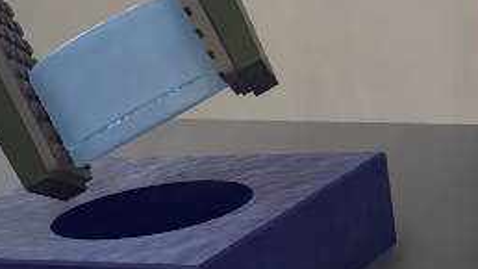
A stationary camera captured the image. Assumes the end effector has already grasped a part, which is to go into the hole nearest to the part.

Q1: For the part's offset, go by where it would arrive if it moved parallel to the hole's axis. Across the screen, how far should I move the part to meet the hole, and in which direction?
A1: 3.0 mm to the left
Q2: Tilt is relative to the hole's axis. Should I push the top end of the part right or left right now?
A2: Right
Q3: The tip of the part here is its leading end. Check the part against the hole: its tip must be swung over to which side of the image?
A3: Left
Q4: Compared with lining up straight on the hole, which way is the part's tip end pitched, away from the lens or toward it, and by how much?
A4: Toward the lens, 11.3°
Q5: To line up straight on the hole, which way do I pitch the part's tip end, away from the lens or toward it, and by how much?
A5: Away from the lens, 11.3°
